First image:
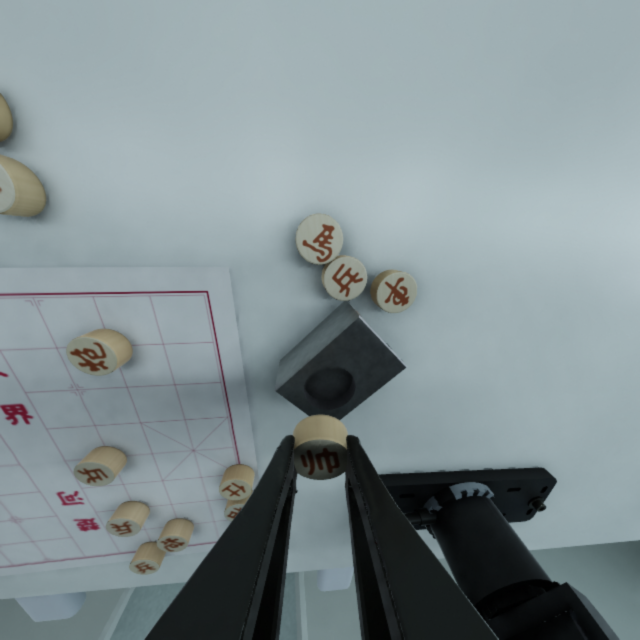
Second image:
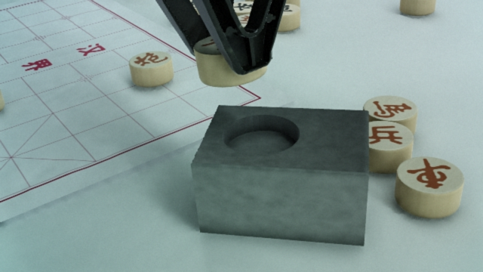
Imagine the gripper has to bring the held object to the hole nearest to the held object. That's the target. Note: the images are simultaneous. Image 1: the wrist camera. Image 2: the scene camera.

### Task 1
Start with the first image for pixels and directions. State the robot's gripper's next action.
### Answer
Tilt the held object's back end 5.4° right, pivoting on its leading end. Move the held object 0.82 cm right and 0.42 cm closer to the camera. Then guide it straight in.
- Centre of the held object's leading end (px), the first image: x=320, y=433
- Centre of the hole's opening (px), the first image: x=329, y=389
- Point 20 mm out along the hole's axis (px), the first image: x=335, y=417
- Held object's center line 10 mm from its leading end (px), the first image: x=320, y=455
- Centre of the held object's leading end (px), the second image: x=233, y=74
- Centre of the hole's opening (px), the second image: x=261, y=133
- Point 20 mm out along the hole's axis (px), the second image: x=258, y=86
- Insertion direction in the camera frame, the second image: [0.06, 0.85, 0.52]
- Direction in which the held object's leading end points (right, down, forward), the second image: [0.15, 0.87, 0.48]
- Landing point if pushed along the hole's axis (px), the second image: x=238, y=130
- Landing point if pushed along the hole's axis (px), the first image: x=316, y=397
